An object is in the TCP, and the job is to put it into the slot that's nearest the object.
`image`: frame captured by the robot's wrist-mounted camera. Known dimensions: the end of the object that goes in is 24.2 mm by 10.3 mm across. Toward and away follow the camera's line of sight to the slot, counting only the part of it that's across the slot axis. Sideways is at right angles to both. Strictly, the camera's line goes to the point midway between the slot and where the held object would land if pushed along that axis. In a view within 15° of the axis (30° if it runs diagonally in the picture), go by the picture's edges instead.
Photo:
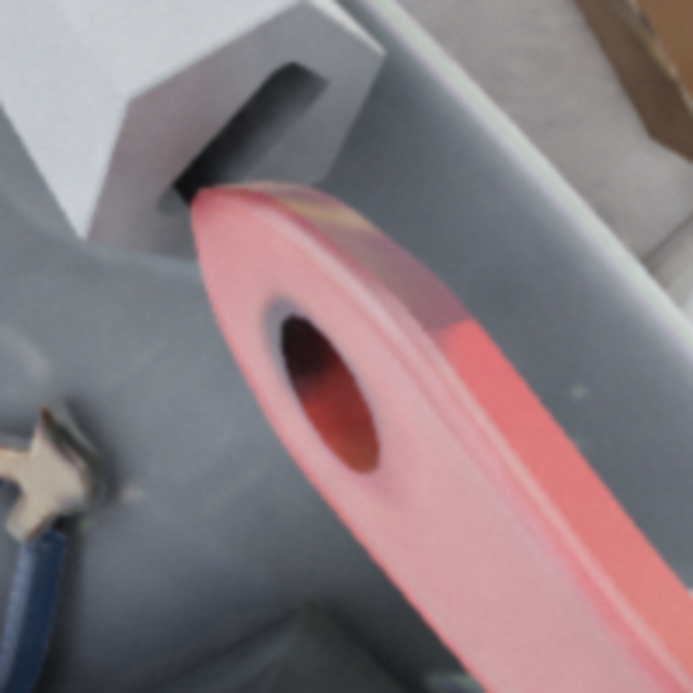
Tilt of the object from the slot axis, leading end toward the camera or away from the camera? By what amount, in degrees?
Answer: 4 deg away
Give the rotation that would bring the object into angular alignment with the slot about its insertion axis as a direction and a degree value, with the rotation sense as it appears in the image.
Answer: clockwise 22 deg
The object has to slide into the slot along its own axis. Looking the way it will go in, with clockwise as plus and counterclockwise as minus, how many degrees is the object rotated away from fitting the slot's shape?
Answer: -22°
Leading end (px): (219, 192)
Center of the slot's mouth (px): (241, 146)
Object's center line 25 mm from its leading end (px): (338, 343)
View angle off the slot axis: 59 deg
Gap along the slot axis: 3.2 mm
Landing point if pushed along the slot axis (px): (205, 174)
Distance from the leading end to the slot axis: 5.6 mm
